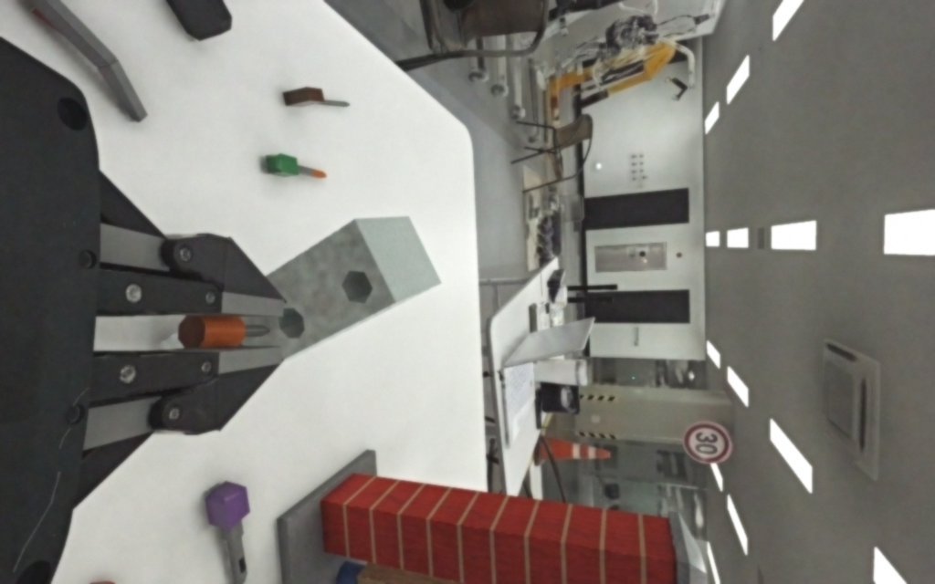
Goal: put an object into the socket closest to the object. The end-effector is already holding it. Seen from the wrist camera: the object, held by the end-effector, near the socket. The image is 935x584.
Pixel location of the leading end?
(268, 330)

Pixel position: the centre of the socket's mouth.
(291, 323)

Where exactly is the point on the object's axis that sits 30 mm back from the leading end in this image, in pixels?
(208, 331)

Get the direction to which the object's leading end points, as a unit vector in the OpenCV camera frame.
[0.27, 0.07, 0.96]

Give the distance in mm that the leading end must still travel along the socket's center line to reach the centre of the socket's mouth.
4 mm

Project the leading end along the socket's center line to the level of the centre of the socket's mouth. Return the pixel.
(275, 328)

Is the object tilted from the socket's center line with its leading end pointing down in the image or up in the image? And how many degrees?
down, 13 deg

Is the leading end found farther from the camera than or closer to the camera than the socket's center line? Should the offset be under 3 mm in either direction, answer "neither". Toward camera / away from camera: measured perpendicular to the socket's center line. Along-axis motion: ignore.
farther

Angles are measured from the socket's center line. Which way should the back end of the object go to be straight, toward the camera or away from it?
Away from the camera, by 8°.

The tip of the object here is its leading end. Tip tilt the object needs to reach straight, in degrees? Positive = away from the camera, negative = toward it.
-8°

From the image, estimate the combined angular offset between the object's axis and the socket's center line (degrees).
15 deg
